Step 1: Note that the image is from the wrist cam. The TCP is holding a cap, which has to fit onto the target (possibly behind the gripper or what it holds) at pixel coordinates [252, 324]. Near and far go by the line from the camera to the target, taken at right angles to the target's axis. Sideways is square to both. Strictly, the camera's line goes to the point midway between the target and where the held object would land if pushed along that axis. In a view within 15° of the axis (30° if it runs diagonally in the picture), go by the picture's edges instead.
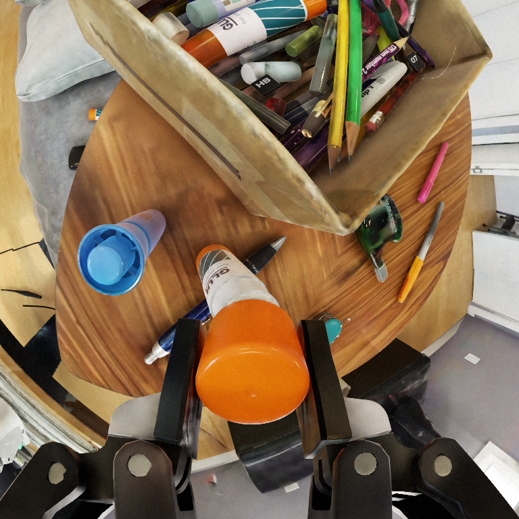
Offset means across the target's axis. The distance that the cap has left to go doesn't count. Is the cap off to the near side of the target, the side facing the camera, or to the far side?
near
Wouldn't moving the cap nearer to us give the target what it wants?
No
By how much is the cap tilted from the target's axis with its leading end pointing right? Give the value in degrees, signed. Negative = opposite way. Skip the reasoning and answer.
13
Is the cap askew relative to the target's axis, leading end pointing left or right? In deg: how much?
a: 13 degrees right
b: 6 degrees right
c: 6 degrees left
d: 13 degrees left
a
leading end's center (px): (252, 337)
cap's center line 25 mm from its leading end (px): (255, 391)
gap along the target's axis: 12.7 mm
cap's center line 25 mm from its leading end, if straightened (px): (282, 386)
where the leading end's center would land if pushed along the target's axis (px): (241, 320)
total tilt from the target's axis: 15 degrees
